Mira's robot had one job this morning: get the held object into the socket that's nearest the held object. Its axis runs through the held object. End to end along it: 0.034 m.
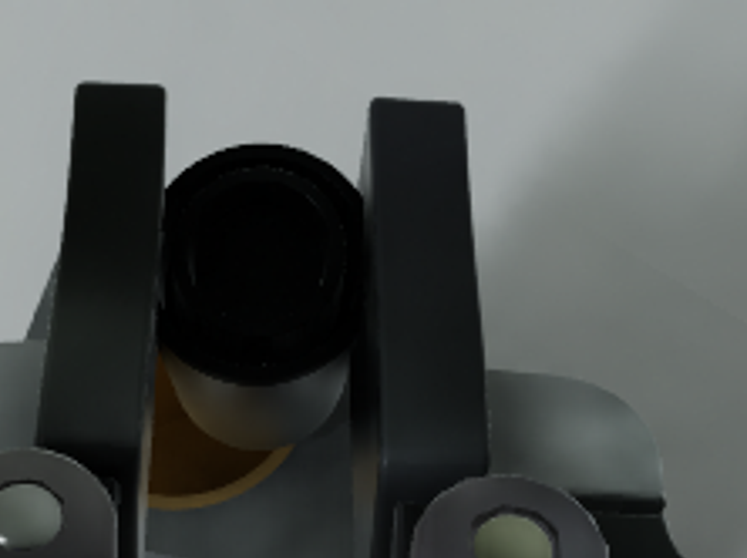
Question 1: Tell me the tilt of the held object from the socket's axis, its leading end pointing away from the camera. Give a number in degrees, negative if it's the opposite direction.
20
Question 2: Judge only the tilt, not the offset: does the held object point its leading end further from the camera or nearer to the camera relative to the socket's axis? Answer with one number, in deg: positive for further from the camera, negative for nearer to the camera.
20
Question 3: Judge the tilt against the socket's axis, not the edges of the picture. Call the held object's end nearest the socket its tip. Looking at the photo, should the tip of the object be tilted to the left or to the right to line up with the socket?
To the right.
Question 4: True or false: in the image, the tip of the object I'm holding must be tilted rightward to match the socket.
True
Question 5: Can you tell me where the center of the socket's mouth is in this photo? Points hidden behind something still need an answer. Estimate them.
(184, 395)
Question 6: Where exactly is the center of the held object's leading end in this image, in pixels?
(259, 365)
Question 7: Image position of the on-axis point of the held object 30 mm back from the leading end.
(260, 264)
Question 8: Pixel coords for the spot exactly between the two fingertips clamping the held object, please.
(261, 180)
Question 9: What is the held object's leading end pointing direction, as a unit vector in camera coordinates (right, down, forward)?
[0.06, 0.29, 0.96]
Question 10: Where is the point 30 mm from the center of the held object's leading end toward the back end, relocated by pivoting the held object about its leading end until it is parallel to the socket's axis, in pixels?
(225, 155)
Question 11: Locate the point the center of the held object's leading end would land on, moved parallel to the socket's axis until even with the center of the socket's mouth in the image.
(262, 386)
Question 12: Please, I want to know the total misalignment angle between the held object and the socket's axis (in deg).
20°
